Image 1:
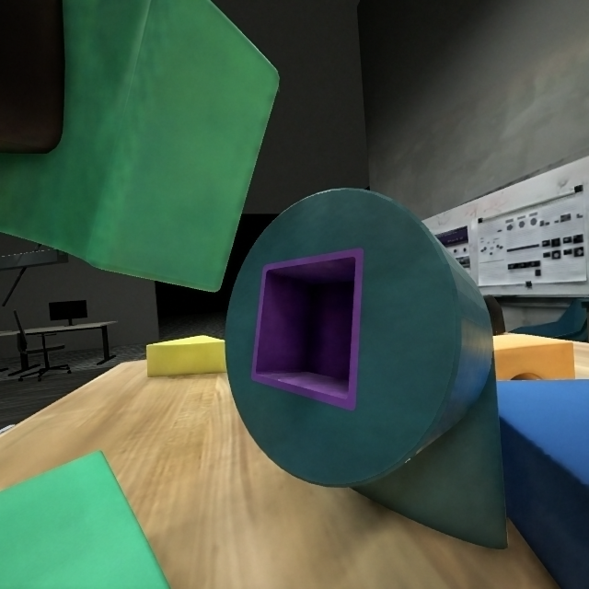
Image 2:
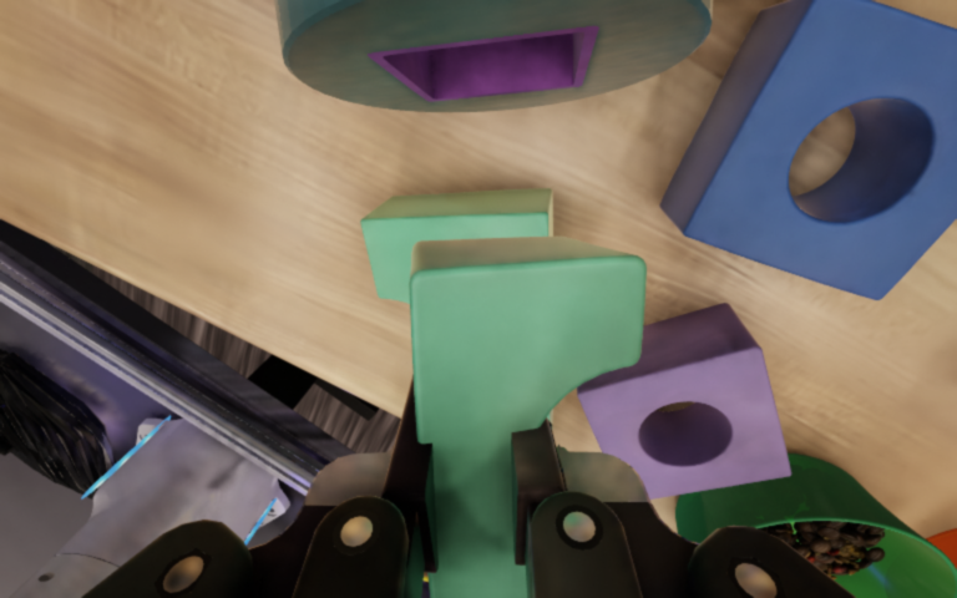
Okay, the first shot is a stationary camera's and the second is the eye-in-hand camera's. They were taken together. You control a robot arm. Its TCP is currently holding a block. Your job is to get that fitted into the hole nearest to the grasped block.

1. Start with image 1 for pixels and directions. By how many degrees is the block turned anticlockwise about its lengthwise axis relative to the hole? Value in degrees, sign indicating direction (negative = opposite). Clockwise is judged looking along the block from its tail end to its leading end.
-17
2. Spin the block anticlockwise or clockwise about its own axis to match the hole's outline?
Anticlockwise
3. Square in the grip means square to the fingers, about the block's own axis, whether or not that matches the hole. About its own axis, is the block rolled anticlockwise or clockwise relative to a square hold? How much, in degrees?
9 deg clockwise
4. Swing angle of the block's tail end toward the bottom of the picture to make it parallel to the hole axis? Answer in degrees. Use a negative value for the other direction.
0
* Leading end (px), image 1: (210, 194)
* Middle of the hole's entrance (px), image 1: (299, 322)
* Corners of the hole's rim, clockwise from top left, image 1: (266, 270), (356, 255), (347, 400), (255, 374)
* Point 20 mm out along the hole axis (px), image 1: (248, 315)
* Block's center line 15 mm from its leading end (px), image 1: (135, 157)
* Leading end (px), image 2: (506, 244)
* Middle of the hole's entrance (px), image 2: (492, 73)
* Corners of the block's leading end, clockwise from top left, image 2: (412, 240), (567, 233), (648, 250), (406, 262)
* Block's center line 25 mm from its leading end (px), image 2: (508, 364)
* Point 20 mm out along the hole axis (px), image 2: (496, 162)
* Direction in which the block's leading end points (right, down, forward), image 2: [-0.03, -0.97, -0.23]
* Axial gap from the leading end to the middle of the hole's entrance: 37.4 mm
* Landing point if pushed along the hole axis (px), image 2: (498, 29)
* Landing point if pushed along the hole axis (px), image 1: (315, 245)
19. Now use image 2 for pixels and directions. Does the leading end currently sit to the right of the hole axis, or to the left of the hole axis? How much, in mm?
1.5 mm right
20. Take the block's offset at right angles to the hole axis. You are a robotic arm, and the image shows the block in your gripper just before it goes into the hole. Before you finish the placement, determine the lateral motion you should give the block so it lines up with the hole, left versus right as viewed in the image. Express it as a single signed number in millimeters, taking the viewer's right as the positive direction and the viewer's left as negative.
-1.5 mm
